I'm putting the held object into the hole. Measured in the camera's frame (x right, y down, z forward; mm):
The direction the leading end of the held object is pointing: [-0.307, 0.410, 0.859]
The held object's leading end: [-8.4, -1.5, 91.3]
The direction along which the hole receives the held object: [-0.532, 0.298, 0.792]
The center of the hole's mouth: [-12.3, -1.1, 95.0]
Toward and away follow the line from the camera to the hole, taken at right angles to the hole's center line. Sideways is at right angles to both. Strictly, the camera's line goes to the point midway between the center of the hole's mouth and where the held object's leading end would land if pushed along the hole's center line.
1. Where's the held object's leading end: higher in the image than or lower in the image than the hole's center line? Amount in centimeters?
0.16 cm lower
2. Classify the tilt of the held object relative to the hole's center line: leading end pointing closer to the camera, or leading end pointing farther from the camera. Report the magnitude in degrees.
7° farther
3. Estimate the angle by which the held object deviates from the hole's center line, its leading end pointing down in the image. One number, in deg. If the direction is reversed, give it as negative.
13
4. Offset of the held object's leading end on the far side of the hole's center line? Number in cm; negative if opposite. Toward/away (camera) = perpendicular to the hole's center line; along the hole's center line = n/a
0.04
